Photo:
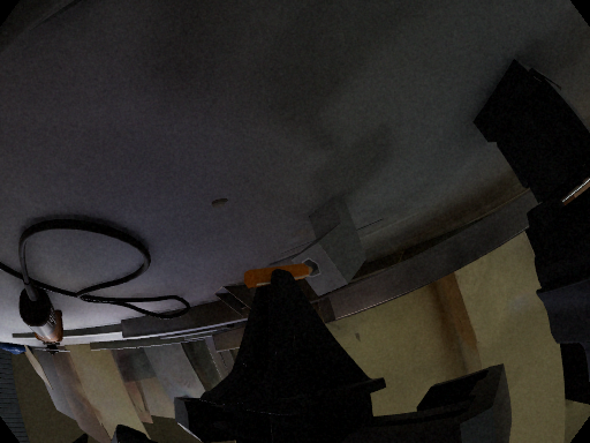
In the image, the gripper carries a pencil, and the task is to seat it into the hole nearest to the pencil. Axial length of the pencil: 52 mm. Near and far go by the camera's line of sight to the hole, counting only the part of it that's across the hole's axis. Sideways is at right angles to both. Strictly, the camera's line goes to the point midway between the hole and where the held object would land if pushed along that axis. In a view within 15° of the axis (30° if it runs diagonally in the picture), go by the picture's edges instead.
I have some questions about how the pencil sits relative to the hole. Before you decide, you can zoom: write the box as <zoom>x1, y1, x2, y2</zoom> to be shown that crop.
<zoom>250, 240, 370, 360</zoom>
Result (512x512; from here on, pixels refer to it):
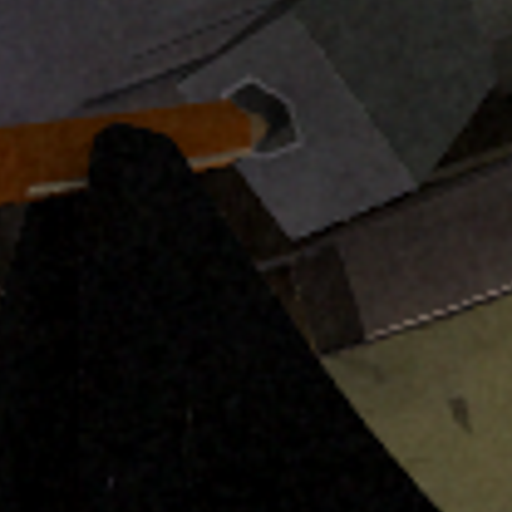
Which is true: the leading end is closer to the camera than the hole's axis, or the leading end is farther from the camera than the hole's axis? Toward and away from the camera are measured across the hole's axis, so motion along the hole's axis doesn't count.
Closer
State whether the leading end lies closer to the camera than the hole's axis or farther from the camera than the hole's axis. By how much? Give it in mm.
Closer, 4.9 mm
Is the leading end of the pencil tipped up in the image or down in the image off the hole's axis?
Down
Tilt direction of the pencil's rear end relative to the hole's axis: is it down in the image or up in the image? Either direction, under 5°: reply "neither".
Up
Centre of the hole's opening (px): [261, 120]
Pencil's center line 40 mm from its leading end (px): [70, 156]
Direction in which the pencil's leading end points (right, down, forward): [0.70, 0.03, 0.72]
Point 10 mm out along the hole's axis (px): [227, 151]
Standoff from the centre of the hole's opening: 3.9 mm
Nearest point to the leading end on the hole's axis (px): [248, 132]
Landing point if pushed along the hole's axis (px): [283, 112]
